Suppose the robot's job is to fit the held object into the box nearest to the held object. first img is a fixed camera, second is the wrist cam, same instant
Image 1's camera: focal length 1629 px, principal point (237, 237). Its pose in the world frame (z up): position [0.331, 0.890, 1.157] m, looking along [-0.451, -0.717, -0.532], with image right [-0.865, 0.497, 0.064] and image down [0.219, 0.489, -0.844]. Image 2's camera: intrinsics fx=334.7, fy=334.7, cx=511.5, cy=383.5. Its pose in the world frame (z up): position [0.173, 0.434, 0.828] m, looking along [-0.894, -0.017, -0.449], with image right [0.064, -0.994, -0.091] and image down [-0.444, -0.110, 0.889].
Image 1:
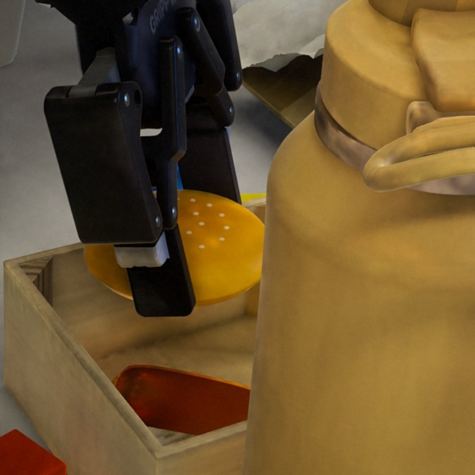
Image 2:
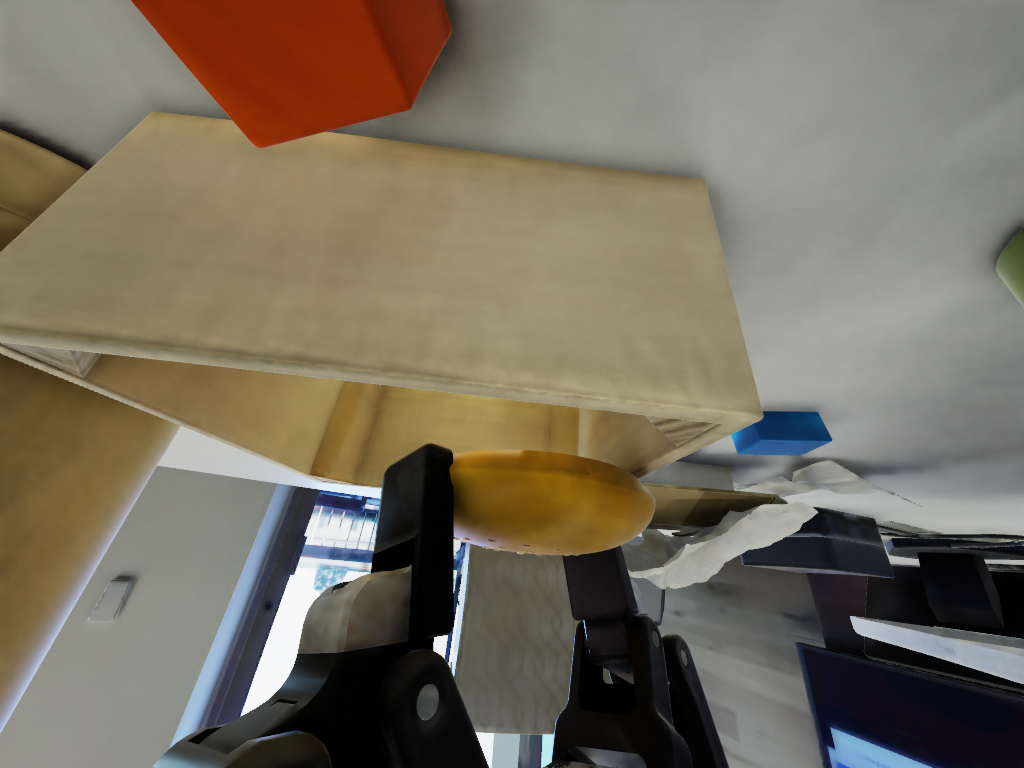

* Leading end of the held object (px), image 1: (178, 261)
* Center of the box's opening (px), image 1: (230, 307)
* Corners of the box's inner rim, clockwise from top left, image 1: (15, 263), (285, 197), (457, 354), (162, 446)
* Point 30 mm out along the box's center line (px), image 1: (235, 241)
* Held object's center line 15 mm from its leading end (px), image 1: (179, 229)
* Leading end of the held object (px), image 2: (529, 480)
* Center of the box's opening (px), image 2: (426, 466)
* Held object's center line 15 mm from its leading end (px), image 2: (526, 531)
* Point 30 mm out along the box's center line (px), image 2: (405, 569)
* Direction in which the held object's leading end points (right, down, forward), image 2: [0.08, -0.89, 0.46]
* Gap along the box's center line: 1.9 mm
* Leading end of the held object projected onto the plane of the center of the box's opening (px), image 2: (529, 474)
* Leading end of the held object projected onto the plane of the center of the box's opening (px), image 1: (178, 265)

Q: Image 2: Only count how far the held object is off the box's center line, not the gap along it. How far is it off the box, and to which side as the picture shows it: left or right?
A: 33.6 mm to the right

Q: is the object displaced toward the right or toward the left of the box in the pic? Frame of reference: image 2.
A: toward the right

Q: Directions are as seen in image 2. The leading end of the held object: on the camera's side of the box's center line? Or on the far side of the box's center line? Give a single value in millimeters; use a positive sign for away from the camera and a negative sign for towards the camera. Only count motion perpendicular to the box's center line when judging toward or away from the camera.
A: -6.4

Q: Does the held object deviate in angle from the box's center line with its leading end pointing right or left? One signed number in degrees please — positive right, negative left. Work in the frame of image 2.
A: -1

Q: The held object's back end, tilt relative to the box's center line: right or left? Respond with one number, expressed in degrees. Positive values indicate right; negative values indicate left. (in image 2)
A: +1

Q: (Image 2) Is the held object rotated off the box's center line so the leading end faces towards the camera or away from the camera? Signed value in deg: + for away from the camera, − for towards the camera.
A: 0

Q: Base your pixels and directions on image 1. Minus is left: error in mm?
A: -21.3 mm

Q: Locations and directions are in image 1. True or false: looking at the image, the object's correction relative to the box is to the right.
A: True
